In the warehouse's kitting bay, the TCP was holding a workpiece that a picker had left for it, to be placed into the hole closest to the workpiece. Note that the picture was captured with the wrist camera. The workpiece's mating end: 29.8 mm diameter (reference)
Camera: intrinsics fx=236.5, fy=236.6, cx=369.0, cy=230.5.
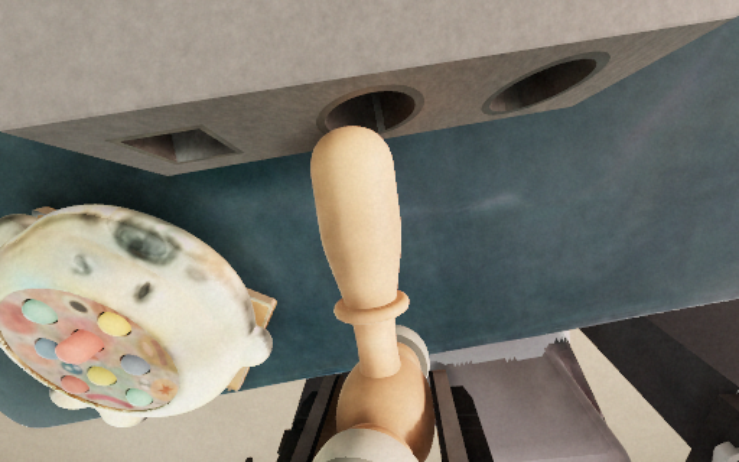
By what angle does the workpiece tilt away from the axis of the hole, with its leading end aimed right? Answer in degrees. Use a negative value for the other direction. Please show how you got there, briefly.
Leading end at [347, 130]
50 mm back along its center line: [366, 266]
If it were straight, that would be at [373, 265]
The difference has a component of 7.1 px left
At about 2.69 px/mm, that's 7.1 / 2.69 = 2.6 mm
Its back end leans asin(2.6 / 50) = 3° that way, so its leading end points right
Answer: 3
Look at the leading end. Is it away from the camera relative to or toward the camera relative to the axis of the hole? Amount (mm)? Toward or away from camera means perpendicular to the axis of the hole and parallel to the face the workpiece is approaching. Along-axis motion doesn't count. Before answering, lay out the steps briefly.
Leading end at [347, 130], hole at [370, 117]
Gap along the axis ≈ 0.8 mm
Pushed straight in, it lands at [346, 128]
Its miss has a component of 6.3 px away from the camera
Scale that way ≈ 1.2 px/mm
Offset = 6.3 / 1.2 = 5.2 mm
Answer: away, 5.2 mm
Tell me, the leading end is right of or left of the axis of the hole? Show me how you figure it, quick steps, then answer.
Leading end at [347, 130], hole at [370, 117]
Gap along the axis ≈ 0.8 mm
Pushed straight in, it lands at [346, 128]
Its miss has a component of 25.2 px left
Scale that way ≈ 2.86 px/mm
Offset = 25.2 / 2.86 = 8.8 mm
Answer: left
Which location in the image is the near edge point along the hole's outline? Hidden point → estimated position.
[368, 93]
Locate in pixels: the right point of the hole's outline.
[414, 108]
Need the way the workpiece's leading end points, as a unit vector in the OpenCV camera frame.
[-0.14, -0.99, -0.04]
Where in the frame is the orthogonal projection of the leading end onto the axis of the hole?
[370, 119]
